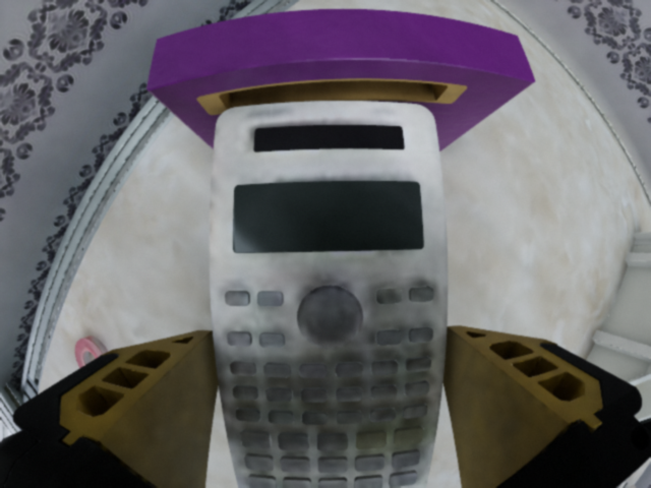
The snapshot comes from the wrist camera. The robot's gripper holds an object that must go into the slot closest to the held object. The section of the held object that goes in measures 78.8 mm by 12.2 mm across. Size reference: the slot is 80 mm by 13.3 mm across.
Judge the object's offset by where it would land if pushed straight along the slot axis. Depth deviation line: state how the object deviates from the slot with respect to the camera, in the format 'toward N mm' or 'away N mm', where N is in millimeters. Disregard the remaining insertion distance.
away 6.9 mm
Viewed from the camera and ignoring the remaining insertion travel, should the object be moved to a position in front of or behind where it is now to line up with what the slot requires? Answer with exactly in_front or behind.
in_front
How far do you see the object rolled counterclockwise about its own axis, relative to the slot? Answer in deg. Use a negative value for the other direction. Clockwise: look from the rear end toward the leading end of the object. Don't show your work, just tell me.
+1.5
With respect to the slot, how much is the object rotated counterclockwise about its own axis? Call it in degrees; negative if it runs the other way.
+1.5
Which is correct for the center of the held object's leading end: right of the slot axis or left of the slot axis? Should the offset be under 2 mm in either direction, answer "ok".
left
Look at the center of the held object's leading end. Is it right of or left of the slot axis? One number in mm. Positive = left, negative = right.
+4.5
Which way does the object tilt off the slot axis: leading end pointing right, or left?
right
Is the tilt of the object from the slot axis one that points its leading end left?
no
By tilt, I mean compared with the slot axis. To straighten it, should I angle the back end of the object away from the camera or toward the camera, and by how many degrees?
Away from the camera, 4.8 degrees
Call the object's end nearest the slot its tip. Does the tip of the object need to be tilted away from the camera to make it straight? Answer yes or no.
no
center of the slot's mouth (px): (336, 91)
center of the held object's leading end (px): (325, 107)
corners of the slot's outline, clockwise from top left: (217, 94), (449, 85), (435, 101), (228, 111)
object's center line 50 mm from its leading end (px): (328, 244)
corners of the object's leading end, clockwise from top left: (223, 106), (426, 103), (417, 118), (233, 121)
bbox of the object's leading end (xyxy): [223, 103, 426, 121]
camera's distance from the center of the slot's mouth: 10.3 cm
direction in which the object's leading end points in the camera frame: [-0.02, -1.00, 0.08]
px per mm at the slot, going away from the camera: 1.4
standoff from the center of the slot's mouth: 2.9 mm
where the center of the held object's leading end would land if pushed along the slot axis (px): (324, 101)
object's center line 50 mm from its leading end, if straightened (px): (337, 244)
